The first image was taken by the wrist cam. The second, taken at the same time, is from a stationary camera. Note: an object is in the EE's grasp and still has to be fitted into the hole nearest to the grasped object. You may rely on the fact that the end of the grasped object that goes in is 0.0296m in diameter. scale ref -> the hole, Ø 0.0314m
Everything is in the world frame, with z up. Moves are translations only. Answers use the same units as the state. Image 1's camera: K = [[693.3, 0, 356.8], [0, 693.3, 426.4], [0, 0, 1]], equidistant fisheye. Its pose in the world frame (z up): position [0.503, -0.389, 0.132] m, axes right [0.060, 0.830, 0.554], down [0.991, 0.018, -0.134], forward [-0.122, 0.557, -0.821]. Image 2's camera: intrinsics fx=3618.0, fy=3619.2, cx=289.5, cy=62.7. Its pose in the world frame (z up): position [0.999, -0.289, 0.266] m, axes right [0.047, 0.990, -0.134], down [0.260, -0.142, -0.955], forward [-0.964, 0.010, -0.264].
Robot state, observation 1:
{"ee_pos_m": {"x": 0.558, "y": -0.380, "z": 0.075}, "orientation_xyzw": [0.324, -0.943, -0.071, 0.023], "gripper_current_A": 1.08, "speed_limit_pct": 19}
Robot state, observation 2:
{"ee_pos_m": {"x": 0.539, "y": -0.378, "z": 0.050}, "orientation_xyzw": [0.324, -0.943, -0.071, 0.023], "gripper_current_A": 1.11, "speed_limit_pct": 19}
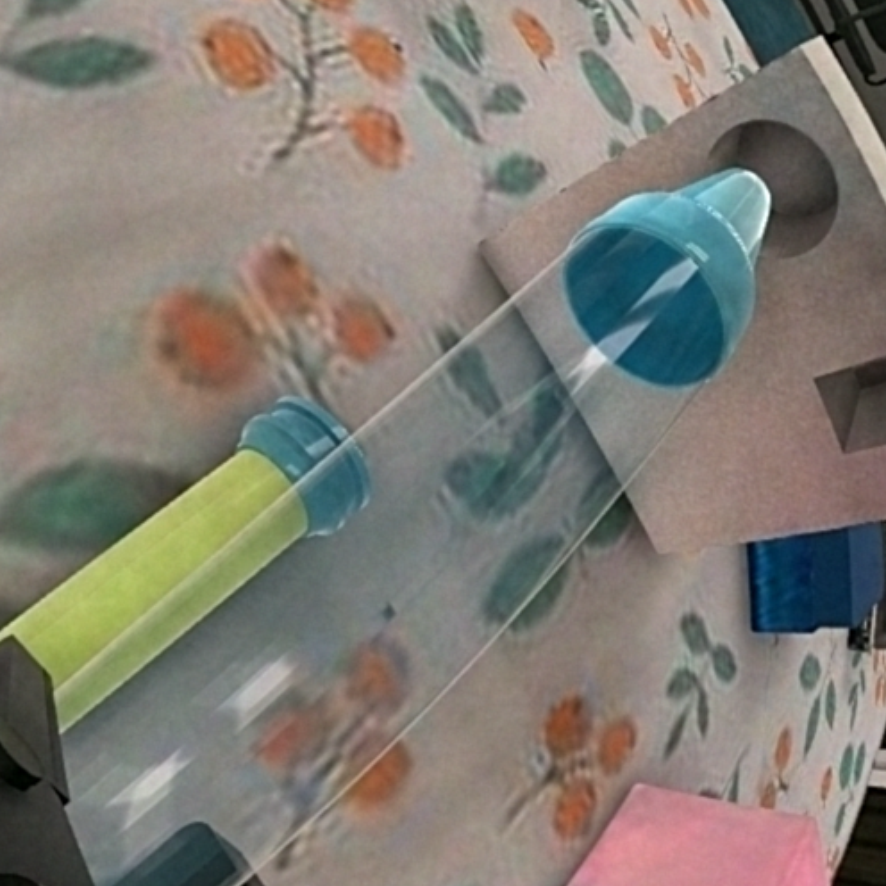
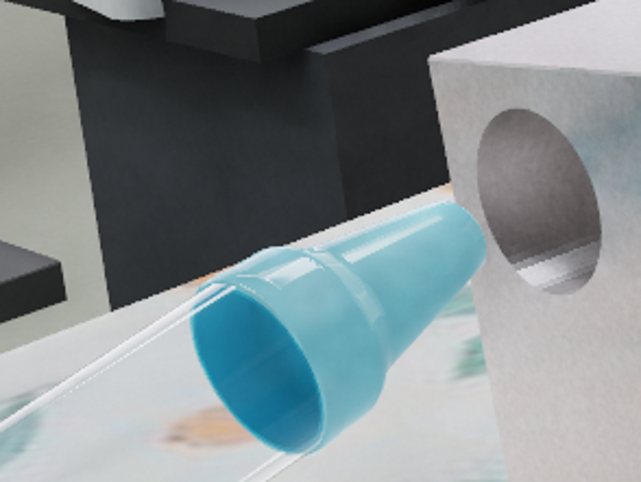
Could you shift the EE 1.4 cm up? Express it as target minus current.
{"x": 0.000, "y": 0.000, "z": 0.014}
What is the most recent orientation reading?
[0.324, -0.943, -0.071, 0.023]
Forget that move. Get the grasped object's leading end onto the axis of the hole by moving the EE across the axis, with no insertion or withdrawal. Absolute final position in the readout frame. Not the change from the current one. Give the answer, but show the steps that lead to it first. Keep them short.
Now at {"x": 0.539, "y": -0.378, "z": 0.050}
Move by {"x": 0.003, "y": 0.002, "z": 0.002}
x: 0.539 + 0.003 = 0.542
y: -0.378 + 0.002 = -0.376
z: 0.050 + 0.002 = 0.052
Answer: {"x": 0.542, "y": -0.376, "z": 0.052}
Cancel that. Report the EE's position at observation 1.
{"x": 0.558, "y": -0.380, "z": 0.075}
